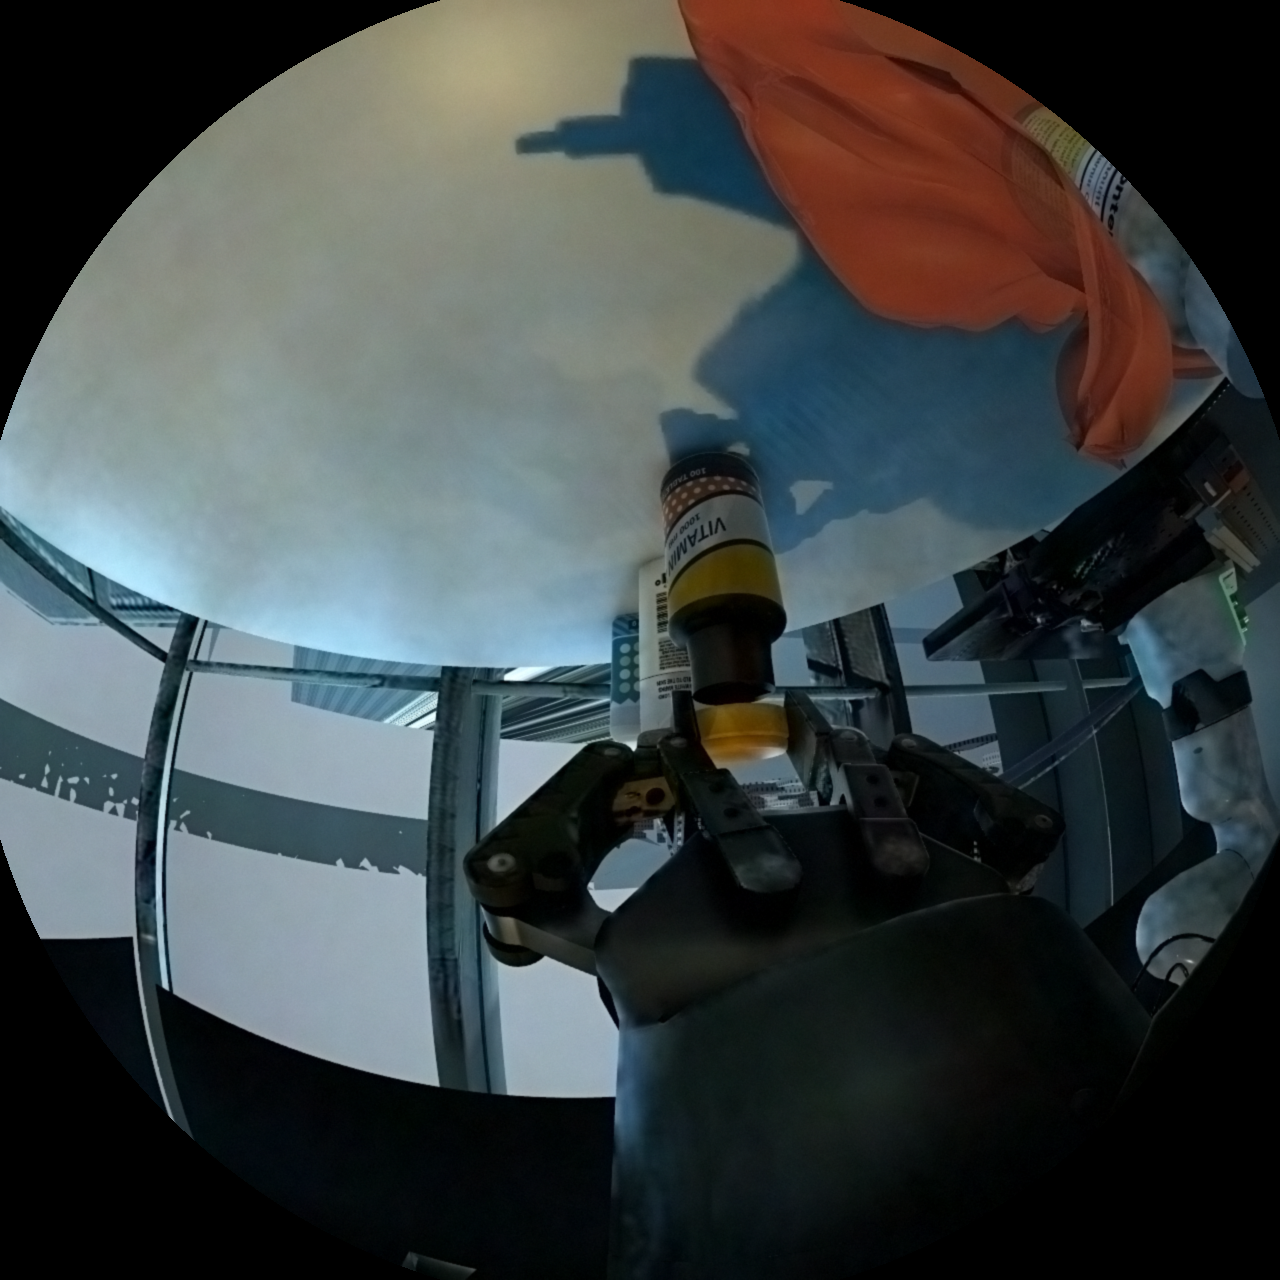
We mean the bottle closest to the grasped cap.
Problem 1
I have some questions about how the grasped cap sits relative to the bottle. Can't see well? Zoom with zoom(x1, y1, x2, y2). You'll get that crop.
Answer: zoom(650, 660, 790, 800)
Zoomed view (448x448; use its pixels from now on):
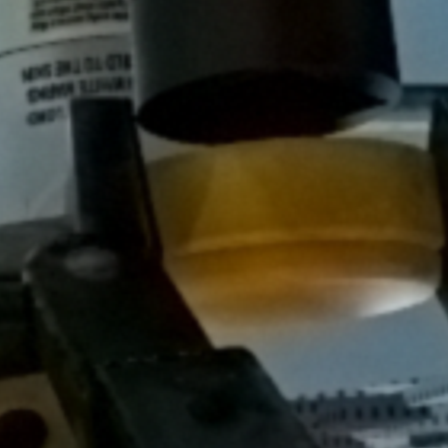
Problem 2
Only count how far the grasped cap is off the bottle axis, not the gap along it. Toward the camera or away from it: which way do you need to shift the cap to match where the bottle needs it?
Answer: Toward
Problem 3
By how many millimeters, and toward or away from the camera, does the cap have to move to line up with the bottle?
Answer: 6.2 mm toward the camera.
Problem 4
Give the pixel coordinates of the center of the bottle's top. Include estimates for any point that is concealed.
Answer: (269, 109)
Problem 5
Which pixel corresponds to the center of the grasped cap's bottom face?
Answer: (270, 182)
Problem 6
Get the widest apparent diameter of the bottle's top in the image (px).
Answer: 269
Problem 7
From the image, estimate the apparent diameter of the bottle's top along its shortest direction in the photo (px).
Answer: 76
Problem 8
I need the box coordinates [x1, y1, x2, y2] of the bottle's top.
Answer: [134, 66, 402, 146]
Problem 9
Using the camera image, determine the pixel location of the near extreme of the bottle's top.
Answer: (265, 67)
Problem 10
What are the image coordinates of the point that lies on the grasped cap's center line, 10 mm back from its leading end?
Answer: (277, 264)
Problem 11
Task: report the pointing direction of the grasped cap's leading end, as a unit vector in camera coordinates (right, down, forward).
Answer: [-0.02, -0.92, 0.40]
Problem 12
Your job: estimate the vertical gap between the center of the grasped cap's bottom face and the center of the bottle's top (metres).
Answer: 0.0072
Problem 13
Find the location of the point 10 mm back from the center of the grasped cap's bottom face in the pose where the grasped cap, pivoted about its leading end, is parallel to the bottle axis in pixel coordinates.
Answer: (276, 264)
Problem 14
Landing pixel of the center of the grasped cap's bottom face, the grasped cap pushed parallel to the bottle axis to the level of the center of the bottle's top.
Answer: (266, 124)
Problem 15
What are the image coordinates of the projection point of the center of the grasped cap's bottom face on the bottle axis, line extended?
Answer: (273, 169)
